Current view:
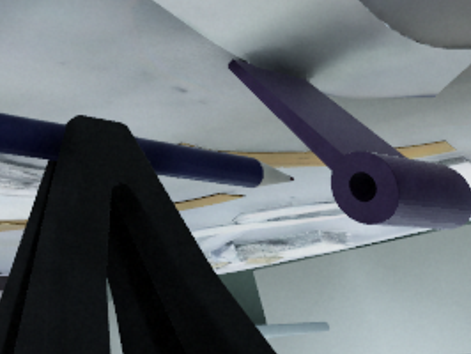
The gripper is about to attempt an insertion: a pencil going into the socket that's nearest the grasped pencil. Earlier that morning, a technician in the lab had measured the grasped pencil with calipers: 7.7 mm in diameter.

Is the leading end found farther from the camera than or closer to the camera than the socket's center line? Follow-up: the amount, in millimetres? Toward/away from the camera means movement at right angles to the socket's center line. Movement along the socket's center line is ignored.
2.3 mm closer

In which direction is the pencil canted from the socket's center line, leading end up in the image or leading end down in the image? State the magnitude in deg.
1° down

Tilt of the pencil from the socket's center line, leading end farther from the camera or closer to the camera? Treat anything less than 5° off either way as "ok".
ok

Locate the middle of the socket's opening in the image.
(362,186)

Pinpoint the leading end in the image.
(293,179)

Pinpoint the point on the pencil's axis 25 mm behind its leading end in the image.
(232,169)

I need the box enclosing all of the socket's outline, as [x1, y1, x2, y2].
[349, 172, 376, 202]

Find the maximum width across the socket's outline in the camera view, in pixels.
31

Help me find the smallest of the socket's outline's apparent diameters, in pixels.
26

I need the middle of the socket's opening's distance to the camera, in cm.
21.0 cm

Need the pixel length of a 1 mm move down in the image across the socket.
3.4

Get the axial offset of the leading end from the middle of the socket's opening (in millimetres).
36.5

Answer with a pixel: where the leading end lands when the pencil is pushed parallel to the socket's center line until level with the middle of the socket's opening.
(369,188)

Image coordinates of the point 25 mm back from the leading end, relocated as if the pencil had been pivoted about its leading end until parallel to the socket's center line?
(231,172)
